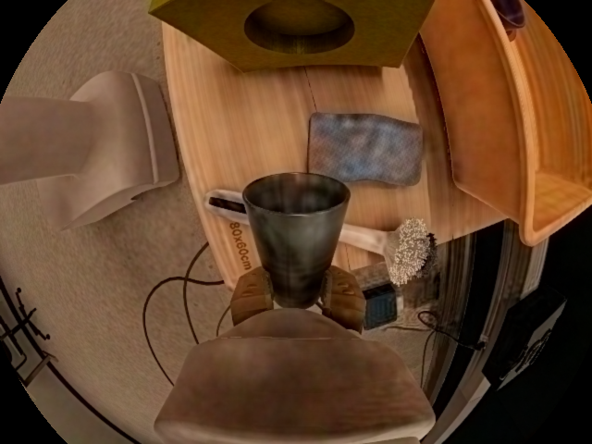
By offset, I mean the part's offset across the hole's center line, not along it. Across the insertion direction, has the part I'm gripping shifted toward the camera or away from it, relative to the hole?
It has shifted away from the camera.

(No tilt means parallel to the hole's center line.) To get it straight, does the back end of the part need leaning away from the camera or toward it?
Toward the camera
